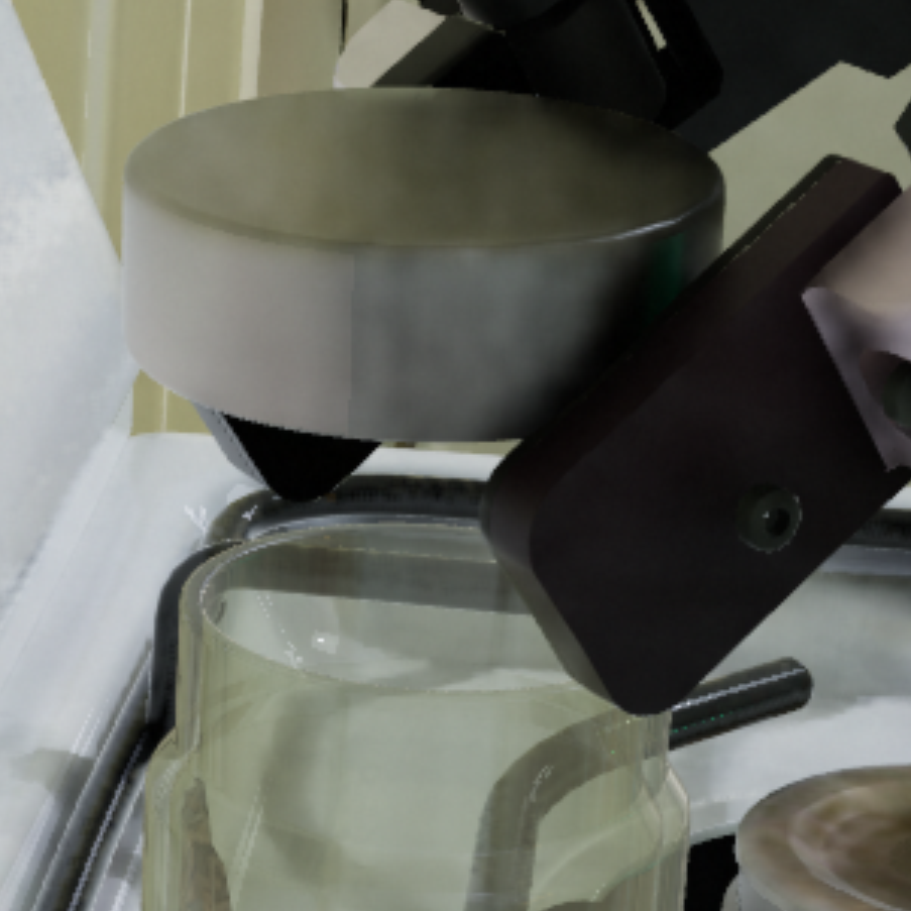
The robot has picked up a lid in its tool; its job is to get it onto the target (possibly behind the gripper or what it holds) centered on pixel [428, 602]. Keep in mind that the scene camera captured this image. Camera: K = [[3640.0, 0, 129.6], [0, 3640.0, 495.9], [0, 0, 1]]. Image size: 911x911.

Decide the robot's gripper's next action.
Swing the lid's rear end 2° farther from the camera, pivoting on its leading end. Shift the lid 1.8 mm right and 2.5 mm farther from the camera. Then slide it straight on.
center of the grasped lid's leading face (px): (417, 343)
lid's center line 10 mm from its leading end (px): (421, 214)
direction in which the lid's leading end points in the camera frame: [0.00, 0.93, 0.36]
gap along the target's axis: 21.3 mm
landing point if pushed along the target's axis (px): (403, 613)
